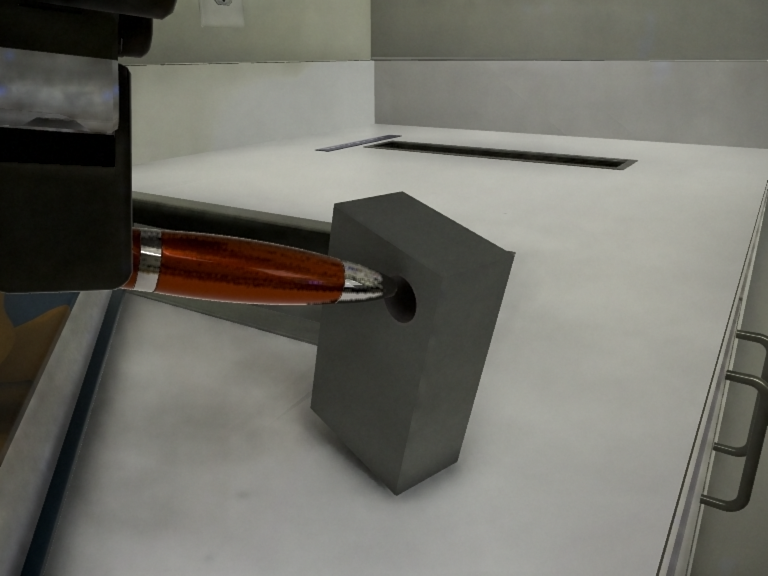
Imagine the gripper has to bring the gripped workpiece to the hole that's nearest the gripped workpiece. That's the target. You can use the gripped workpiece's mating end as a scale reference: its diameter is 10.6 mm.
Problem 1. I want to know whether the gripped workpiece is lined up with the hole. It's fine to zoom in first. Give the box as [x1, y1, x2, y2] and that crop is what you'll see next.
[240, 180, 470, 410]
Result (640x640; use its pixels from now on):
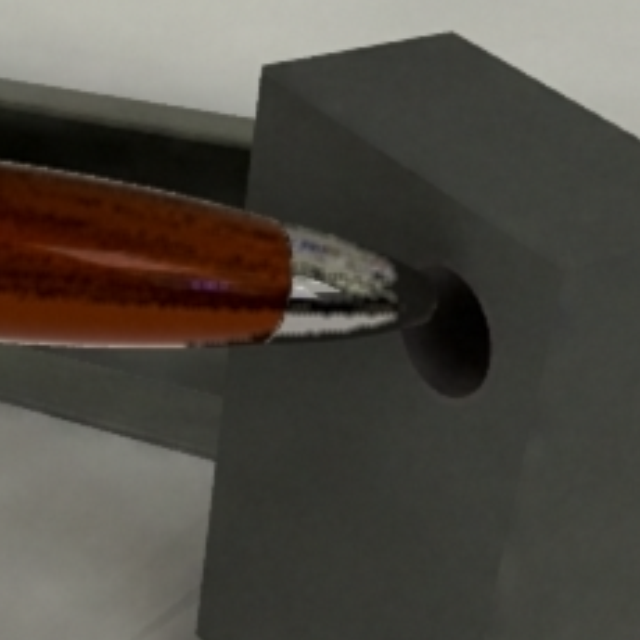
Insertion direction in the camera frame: [0.76, -0.23, 0.61]

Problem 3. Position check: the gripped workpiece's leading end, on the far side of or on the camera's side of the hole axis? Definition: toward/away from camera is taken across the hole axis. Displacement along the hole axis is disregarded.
Camera's side

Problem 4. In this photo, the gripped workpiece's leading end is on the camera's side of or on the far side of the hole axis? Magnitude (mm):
Camera's side, 3.4 mm
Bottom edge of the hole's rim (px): [464, 398]
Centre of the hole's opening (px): [444, 331]

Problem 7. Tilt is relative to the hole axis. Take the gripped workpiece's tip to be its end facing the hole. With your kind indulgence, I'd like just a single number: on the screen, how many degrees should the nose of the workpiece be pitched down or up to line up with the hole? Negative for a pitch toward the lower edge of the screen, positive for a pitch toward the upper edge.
+19.8°

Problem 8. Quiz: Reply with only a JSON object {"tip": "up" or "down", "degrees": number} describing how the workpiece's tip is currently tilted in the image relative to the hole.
{"tip": "down", "degrees": 19.8}
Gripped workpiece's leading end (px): [428, 300]

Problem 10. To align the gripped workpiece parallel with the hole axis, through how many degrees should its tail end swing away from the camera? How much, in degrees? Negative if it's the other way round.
-5.8
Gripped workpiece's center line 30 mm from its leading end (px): [85, 262]
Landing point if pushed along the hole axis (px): [457, 291]
